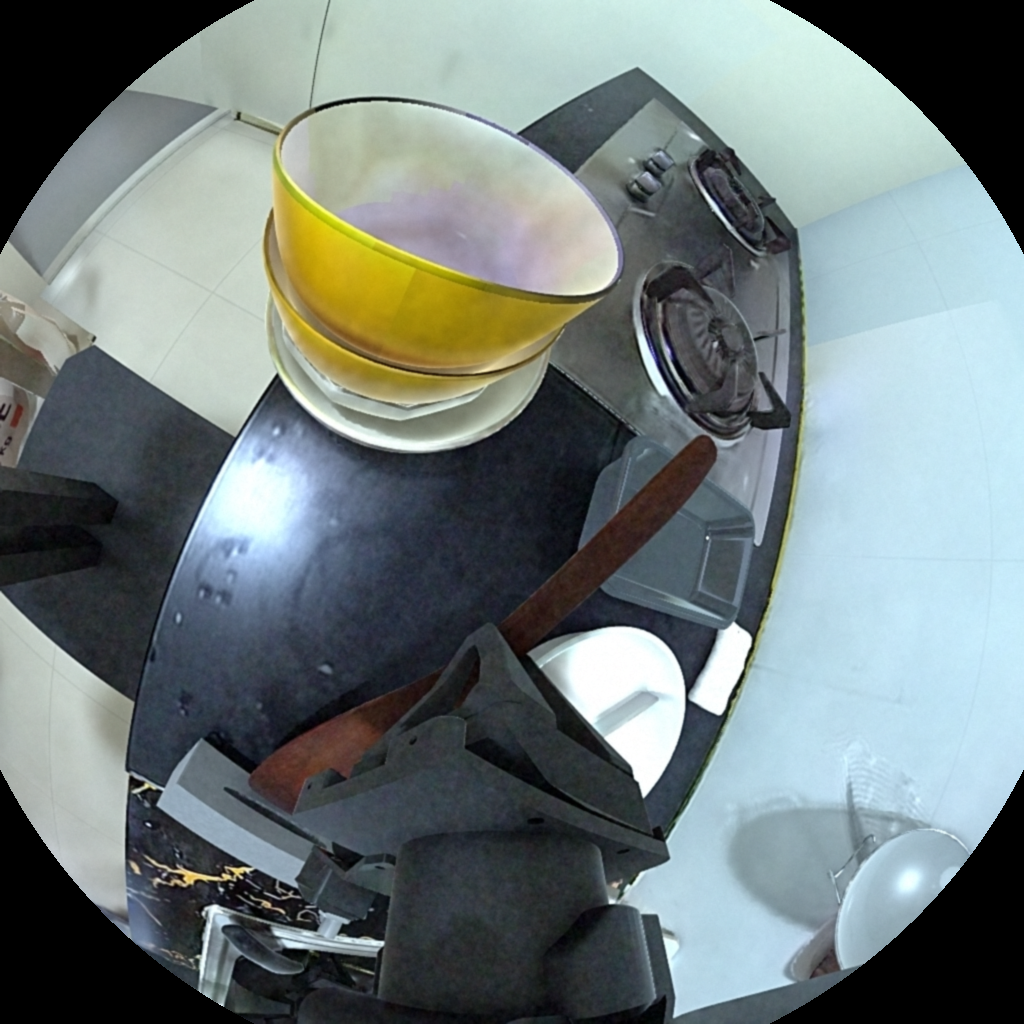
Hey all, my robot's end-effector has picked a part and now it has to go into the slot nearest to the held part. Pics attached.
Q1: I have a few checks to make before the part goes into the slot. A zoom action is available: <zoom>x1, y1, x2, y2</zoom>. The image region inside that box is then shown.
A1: <zoom>100, 500, 610, 1010</zoom>
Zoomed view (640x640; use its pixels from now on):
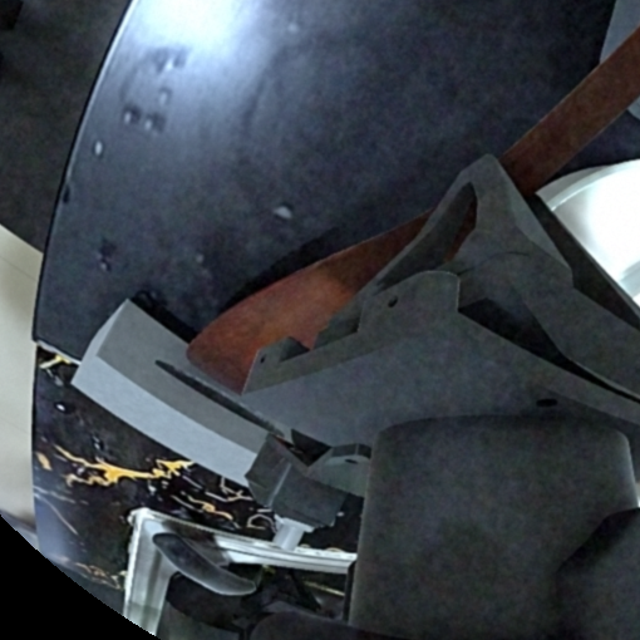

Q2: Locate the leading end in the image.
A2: (238, 394)

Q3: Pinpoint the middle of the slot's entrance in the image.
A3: (222, 398)

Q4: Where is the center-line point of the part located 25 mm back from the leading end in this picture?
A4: (263, 377)

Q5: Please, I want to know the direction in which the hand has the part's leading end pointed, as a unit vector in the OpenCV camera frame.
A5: [-0.73, 0.68, -0.03]

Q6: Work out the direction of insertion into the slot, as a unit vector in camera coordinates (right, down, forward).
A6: [-0.74, 0.67, -0.02]

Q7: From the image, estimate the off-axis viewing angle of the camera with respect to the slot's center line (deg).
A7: 36.7

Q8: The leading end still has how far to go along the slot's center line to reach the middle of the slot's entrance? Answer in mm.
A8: 8.6 mm

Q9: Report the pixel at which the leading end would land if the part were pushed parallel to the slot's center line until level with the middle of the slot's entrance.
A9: (230, 399)

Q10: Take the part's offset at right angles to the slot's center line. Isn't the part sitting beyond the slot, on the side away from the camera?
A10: Yes

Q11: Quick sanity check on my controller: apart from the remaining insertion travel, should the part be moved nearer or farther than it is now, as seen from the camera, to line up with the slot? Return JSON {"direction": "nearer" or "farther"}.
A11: {"direction": "nearer"}

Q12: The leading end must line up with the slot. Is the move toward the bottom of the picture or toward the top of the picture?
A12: Up

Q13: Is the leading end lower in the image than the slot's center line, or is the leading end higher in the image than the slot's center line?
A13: Lower

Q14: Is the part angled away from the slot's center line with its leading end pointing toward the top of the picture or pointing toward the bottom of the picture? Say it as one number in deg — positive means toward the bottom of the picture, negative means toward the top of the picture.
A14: 0.8
